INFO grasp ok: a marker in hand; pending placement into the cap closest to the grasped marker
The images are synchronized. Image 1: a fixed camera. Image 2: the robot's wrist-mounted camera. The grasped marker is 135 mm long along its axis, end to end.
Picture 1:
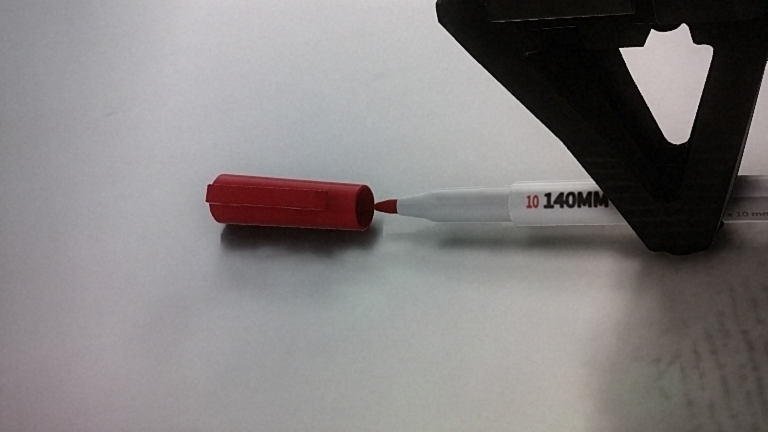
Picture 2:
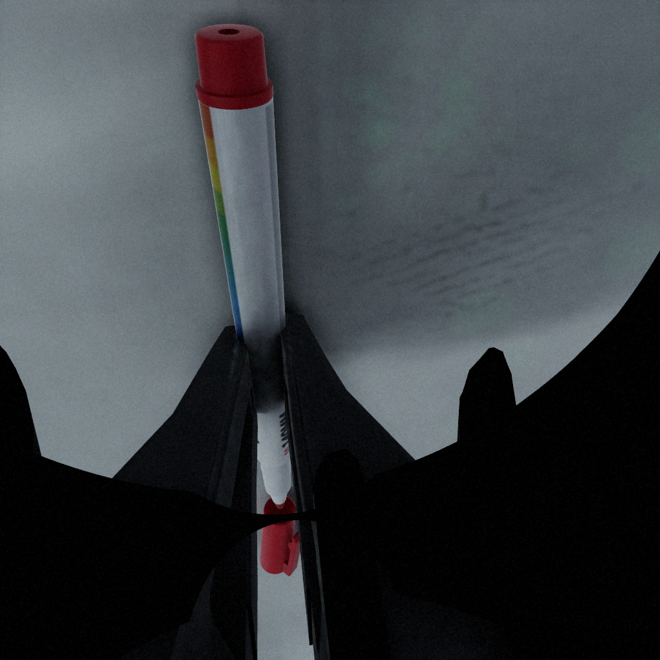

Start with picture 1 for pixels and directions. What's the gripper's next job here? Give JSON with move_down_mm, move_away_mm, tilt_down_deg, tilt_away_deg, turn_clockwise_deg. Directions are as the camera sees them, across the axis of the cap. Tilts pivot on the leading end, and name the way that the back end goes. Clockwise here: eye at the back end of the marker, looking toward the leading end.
{"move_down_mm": 0.3, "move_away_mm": 0.2, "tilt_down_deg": 5, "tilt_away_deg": -3, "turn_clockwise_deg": 0}

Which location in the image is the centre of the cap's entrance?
(364, 207)

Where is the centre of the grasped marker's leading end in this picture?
(374, 206)

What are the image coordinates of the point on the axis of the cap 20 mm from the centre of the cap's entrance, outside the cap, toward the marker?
(441, 212)

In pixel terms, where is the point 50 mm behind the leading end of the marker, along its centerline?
(578, 202)

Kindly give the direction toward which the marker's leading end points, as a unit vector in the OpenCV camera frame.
[-0.92, 0.02, 0.40]

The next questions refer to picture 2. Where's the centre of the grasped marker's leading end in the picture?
(280, 507)

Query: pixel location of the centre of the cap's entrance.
(279, 509)

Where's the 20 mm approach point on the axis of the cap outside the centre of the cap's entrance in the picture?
(282, 478)

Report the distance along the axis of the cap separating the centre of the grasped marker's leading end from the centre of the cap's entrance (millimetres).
2.6 mm

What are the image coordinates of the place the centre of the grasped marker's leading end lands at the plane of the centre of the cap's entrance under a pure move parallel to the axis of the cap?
(280, 510)

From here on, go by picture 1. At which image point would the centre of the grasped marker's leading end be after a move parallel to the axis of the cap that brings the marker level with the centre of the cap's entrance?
(364, 206)
